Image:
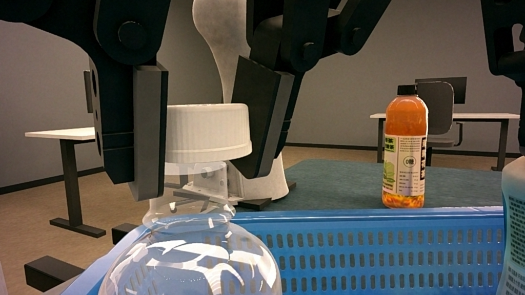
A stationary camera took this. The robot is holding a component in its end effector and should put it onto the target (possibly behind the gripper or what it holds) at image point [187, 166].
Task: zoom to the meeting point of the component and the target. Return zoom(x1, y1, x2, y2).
zoom(130, 40, 330, 240)
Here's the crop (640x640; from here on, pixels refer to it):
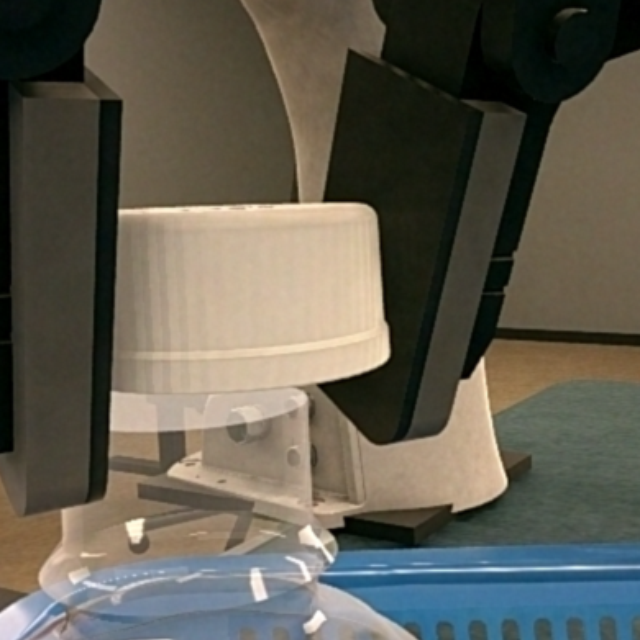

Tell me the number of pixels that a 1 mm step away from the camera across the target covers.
1.9

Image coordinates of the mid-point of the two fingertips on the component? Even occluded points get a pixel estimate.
[222, 373]

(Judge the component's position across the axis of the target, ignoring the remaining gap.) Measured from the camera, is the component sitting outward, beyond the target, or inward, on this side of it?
Inward

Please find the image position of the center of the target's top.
[184, 402]

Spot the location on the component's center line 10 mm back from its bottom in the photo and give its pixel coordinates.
[227, 260]

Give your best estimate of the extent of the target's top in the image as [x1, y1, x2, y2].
[55, 380, 306, 431]

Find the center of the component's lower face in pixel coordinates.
[234, 362]

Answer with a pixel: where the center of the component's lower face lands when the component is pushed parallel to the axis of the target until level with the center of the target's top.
[236, 408]

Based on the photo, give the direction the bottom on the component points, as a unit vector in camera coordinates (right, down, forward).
[0.03, 0.99, 0.16]

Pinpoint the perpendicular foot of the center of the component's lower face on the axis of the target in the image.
[182, 358]

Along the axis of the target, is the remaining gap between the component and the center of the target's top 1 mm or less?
No

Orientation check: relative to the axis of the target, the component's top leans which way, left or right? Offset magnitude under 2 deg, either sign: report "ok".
ok

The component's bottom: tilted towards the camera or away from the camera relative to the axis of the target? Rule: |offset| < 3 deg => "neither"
neither

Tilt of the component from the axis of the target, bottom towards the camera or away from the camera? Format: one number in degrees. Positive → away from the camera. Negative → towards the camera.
1
